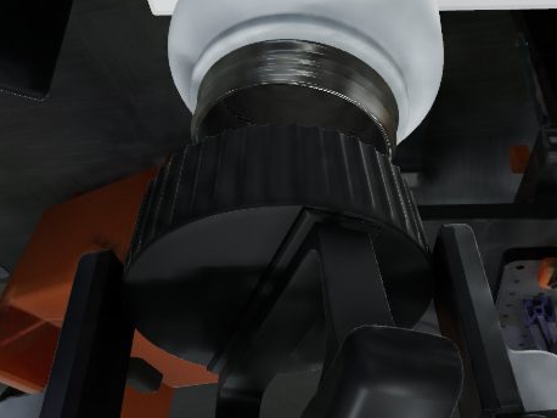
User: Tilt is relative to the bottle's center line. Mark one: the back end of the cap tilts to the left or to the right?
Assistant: right
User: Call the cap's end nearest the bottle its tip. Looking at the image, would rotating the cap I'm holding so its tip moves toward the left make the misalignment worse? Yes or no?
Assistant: Yes
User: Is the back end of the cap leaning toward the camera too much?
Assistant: Yes
